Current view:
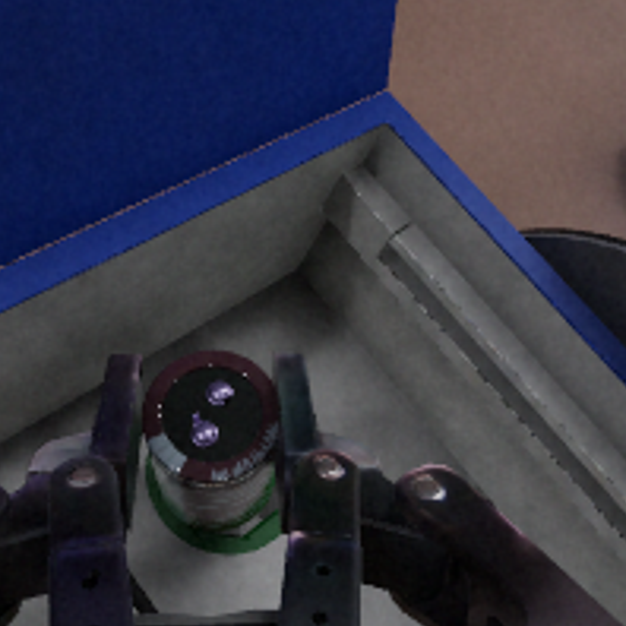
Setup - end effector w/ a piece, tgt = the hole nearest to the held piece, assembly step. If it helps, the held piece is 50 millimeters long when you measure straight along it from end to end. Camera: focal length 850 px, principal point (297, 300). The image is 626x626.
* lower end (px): (217, 474)
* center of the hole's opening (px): (226, 473)
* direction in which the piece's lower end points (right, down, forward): [-0.06, 0.47, 0.88]
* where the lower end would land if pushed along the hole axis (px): (212, 481)
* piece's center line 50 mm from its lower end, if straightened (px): (273, 399)
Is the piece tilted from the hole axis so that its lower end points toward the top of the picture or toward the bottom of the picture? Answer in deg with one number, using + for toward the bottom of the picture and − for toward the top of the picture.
-3
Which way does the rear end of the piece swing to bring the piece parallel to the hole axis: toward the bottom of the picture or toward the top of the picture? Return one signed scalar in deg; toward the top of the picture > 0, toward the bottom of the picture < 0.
3
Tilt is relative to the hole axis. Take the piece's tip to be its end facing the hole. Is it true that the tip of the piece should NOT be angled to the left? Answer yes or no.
no
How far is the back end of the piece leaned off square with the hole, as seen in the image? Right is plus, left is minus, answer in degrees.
-15°
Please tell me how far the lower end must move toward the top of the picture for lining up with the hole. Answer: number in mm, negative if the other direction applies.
2.8
